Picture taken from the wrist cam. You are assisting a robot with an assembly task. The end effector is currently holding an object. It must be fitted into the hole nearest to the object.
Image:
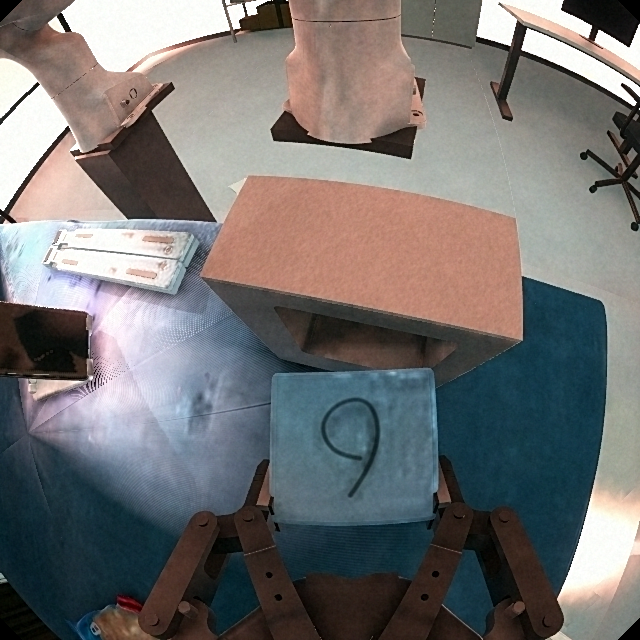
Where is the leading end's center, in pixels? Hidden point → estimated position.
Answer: [353, 378]
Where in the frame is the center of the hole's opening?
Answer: [363, 349]
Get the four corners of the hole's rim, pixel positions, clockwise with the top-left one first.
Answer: [271, 304], [462, 343], [420, 377], [302, 352]
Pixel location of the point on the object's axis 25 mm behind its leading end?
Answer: [354, 425]
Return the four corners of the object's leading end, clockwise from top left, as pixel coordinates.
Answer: [270, 372], [435, 366], [406, 381], [300, 385]
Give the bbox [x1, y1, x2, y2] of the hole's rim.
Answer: [271, 304, 462, 377]
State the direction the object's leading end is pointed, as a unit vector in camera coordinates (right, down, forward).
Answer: [-0.01, -0.96, 0.29]
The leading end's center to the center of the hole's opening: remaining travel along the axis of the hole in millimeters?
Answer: 11.9 mm
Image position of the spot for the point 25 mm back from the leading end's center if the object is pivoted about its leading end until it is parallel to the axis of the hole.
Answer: [342, 424]
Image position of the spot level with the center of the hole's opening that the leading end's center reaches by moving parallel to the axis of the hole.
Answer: [358, 357]
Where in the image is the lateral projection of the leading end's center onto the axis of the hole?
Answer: [357, 373]
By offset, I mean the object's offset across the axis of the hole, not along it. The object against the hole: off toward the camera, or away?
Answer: away
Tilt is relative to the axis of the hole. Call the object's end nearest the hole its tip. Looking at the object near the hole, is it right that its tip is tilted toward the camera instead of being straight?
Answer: Yes
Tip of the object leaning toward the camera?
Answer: Yes
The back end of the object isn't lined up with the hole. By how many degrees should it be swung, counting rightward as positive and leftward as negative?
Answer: -15°
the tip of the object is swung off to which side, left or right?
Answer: left
